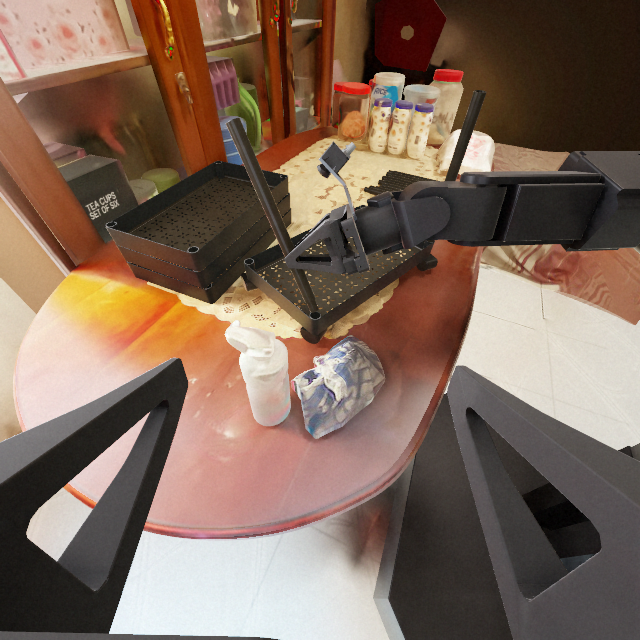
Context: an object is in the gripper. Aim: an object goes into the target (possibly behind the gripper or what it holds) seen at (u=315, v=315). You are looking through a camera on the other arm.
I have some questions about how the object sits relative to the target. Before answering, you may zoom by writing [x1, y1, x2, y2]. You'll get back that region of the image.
[270, 270, 370, 370]
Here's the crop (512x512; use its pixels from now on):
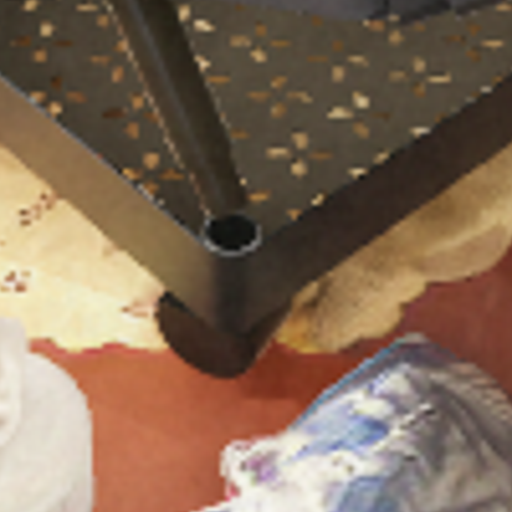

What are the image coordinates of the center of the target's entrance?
(231, 232)

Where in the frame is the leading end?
(228, 206)

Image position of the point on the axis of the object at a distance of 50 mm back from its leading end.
(162, 52)

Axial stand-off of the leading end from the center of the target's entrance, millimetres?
3.6 mm

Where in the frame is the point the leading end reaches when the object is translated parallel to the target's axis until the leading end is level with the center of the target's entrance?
(228, 214)

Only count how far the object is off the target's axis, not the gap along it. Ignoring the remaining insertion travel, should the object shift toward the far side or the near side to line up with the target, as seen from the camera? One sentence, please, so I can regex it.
It should shift toward the near side.

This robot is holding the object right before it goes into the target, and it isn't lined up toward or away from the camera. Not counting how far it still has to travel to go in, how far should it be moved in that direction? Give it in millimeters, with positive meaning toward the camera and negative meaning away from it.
+7.0 mm

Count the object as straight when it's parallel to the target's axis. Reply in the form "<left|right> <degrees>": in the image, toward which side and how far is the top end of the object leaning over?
left 21.9

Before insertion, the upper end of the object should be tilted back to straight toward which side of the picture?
Right

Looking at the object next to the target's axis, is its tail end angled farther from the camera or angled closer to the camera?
Farther
